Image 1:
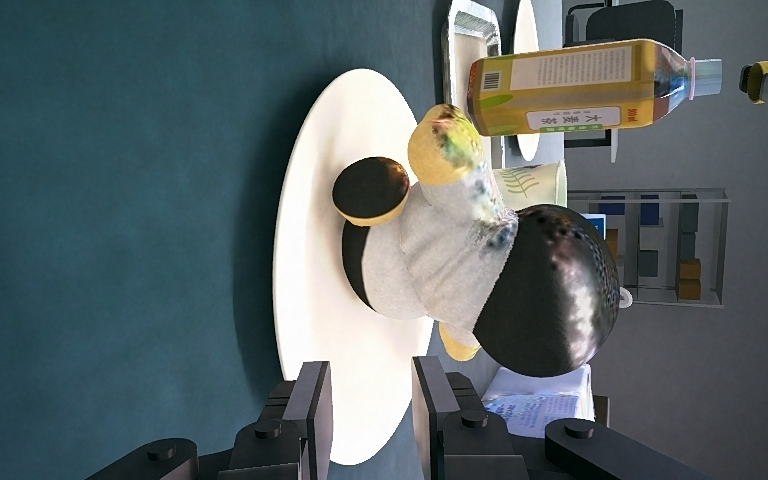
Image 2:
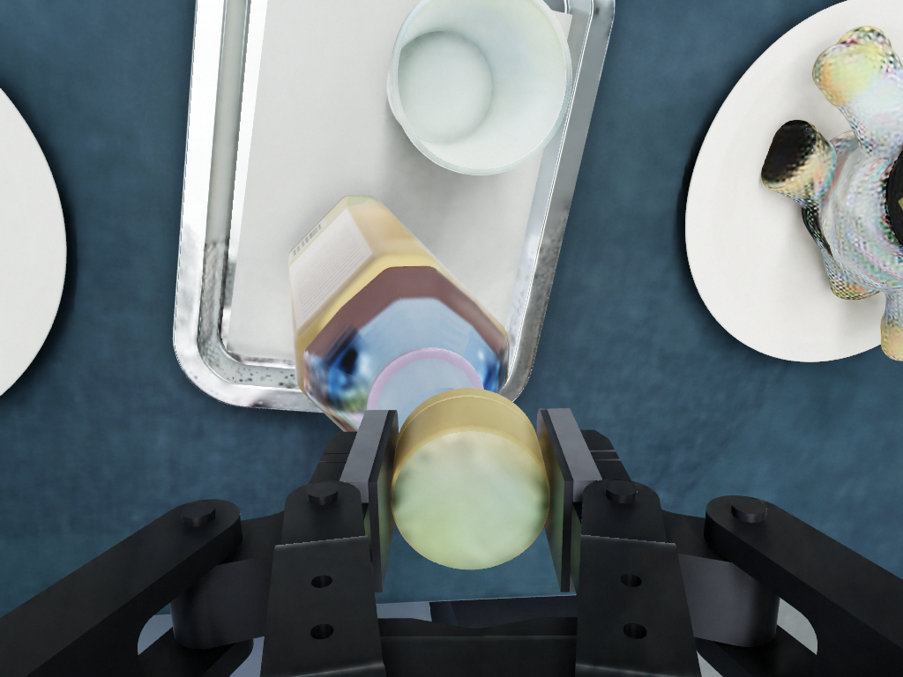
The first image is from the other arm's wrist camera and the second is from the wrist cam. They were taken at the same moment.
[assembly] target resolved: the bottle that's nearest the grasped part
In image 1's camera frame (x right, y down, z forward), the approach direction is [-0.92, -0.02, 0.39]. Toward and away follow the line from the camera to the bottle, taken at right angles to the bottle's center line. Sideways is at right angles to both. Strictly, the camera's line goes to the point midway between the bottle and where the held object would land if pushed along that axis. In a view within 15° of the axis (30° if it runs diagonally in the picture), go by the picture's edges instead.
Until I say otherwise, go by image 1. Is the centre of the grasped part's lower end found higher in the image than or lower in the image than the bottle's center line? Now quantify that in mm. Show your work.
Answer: Leading end at (755, 83), bottle at (719, 76)
Gap along the axis ≈ 25.1 mm
Pushed straight on, it lands at (719, 85)
Its miss has a component of 9.7 px down in the image
Scale that way ≈ 1.27 px/mm
Offset = 9.7 / 1.27 = 7.6 mm
Final answer: lower, 7.6 mm
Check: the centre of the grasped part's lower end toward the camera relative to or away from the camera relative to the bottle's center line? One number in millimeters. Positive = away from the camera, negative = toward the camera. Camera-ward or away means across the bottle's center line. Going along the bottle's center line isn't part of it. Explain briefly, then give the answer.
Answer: Image 1: leading end at (755, 83), bottle at (719, 76)
Image 2: leading end at (467, 454), bottle at (442, 436)
Let g be the gap along the axis, d the offset away from image 1's camera, and s the offset downward in image 1
s ≈ 7.6 mm
In image 1 it looks 24.9 mm out along the axis: 0.99 g - 0.11 d = 24.9
In image 2 it looks 3.3 mm across the axis (right is positive): -0.83 d + 0.55 s = 3.3
Solving: g = 25.3 mm, d = 1.1 mm
Final answer: 1.1
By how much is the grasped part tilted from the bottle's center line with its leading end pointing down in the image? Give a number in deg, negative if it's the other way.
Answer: 1
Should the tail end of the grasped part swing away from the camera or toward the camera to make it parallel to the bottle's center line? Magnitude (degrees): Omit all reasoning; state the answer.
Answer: toward, 13 degrees
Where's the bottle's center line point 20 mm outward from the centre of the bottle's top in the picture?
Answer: (748, 73)
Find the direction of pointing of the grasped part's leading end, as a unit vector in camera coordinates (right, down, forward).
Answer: [-0.98, 0.05, 0.19]
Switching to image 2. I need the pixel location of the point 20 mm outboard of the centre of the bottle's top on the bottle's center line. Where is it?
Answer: (459, 473)
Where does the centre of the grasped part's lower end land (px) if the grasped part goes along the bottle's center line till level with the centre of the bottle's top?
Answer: (444, 409)
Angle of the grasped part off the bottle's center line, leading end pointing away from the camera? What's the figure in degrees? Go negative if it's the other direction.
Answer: 7
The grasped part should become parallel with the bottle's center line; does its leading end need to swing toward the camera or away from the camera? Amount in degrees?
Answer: toward, 7 degrees
